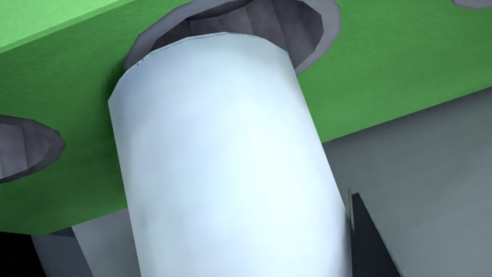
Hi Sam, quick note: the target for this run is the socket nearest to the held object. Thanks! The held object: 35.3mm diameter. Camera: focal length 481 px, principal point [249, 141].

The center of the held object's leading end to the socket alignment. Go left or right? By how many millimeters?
8.0 mm right
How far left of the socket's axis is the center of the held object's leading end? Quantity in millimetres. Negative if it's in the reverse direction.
8.0
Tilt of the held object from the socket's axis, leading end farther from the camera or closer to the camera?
Farther
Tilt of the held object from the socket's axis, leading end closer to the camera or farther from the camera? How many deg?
4° farther
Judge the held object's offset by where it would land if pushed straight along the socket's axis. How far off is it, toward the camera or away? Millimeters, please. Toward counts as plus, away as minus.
+0.7 mm
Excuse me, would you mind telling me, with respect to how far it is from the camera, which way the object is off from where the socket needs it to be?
Too near the camera
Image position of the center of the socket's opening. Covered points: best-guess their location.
[235, 56]
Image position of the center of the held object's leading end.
[201, 83]
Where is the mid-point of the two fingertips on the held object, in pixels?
[252, 233]
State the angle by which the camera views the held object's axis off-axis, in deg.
60
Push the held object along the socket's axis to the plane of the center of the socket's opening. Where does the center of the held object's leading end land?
[195, 65]
